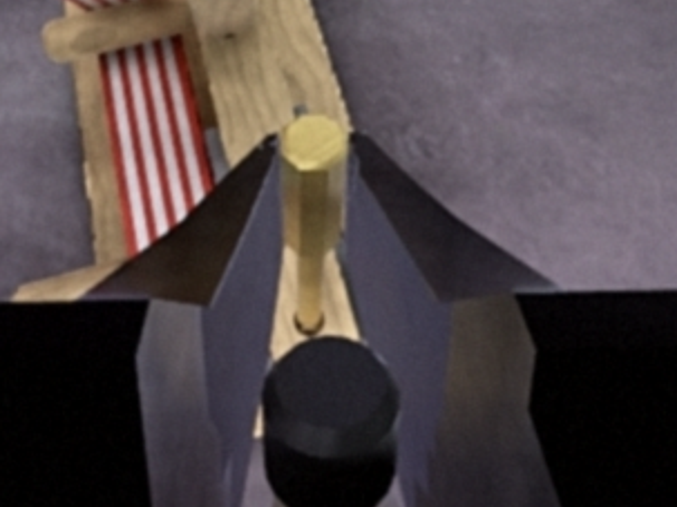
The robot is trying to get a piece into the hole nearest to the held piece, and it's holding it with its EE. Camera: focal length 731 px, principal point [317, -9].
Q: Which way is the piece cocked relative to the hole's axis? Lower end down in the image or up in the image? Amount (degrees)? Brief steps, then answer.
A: Lower end at [308, 316]
50 mm back along its center line: [311, 213]
If it were straight, that would be at [309, 275]
The difference has a component of 63.9 px up in the image
At about 5.33 px/mm, that's 63.9 / 5.33 = 12.0 mm
Its tail end leans asin(12.0 / 50) = 14° that way, so its lower end points down in the image
Final answer: Down, 14°

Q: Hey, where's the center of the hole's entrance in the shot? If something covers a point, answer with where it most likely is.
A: [309, 319]

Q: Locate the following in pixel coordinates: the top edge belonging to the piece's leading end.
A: [308, 303]

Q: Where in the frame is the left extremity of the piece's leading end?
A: [296, 316]

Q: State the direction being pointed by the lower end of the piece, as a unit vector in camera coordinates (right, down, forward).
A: [-0.02, 0.72, 0.70]

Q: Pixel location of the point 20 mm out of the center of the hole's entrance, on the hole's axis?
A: [309, 306]

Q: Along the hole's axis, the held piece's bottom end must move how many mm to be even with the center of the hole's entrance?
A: Unclear from nearly end-on: roughly 0 to 18 mm. A side view would help.

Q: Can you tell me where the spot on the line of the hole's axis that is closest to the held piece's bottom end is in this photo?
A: [309, 316]

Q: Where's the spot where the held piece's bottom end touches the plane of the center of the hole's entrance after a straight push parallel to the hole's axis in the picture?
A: [308, 319]
